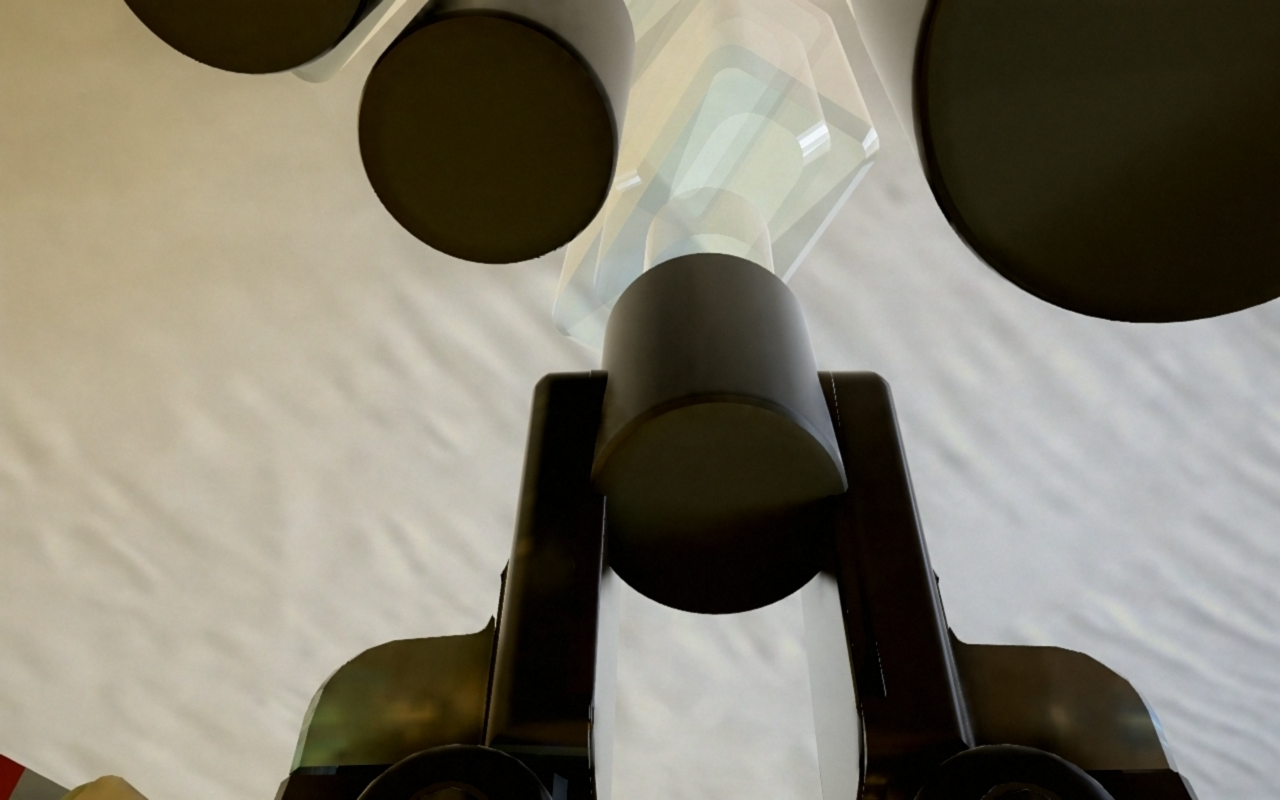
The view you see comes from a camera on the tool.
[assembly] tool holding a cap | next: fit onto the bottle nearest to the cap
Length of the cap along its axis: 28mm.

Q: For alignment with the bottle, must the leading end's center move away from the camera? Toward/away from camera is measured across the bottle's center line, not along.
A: no
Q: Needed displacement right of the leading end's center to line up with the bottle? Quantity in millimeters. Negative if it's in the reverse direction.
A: 0
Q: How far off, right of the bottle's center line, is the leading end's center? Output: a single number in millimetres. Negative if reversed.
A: 0
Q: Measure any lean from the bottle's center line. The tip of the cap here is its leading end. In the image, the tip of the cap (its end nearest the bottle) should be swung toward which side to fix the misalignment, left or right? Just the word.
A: right
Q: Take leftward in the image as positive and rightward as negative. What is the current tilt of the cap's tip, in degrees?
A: 1.6°
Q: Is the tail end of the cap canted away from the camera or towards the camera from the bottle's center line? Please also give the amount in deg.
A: 2.5° towards
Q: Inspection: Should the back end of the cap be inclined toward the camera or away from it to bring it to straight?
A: The back end should be inclined 2.5° away from the camera.
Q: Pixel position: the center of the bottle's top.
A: x=708, y=296
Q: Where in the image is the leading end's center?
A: x=706, y=348
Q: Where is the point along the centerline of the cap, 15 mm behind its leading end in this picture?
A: x=712, y=429
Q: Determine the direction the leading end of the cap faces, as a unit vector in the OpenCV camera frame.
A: [0.02, -0.48, 0.88]
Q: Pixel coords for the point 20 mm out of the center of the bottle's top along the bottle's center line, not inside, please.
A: x=710, y=410
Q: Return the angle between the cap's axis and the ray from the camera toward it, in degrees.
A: 26.3
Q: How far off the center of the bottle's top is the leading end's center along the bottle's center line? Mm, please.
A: 1 mm
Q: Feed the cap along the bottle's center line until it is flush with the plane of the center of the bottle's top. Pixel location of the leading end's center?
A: x=706, y=342
